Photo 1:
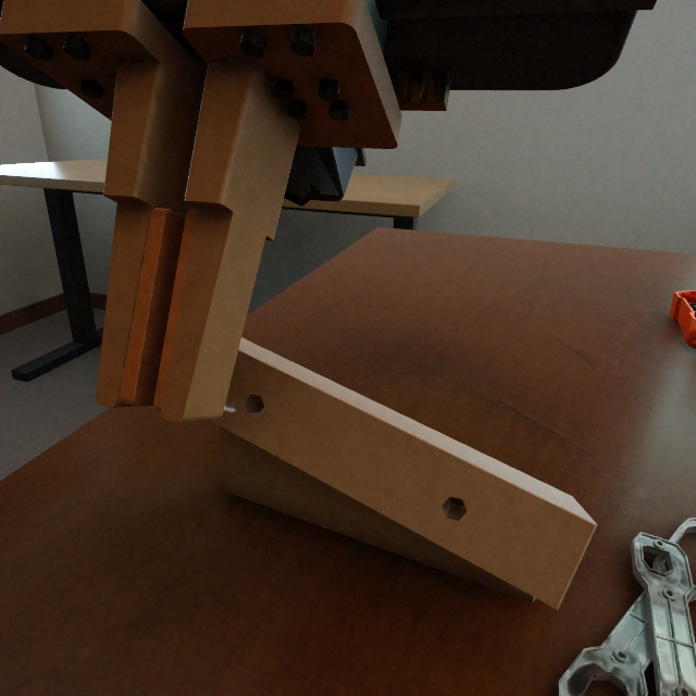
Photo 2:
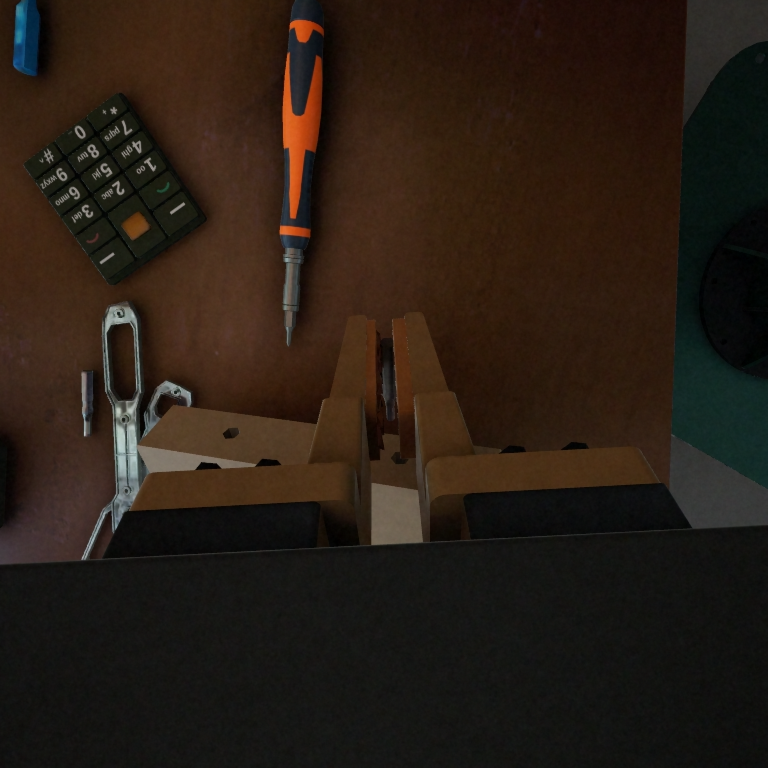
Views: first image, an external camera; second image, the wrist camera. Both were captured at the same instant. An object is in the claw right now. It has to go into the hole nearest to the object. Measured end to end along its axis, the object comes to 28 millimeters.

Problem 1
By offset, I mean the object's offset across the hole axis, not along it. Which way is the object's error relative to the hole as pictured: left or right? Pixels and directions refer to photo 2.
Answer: Left
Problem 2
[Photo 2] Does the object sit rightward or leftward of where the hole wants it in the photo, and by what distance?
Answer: Leftward, 2 mm
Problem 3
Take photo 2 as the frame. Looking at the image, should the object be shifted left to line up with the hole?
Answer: No
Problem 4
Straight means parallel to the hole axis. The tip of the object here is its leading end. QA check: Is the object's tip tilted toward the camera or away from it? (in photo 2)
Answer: The tip is tilted 7° away from the camera.
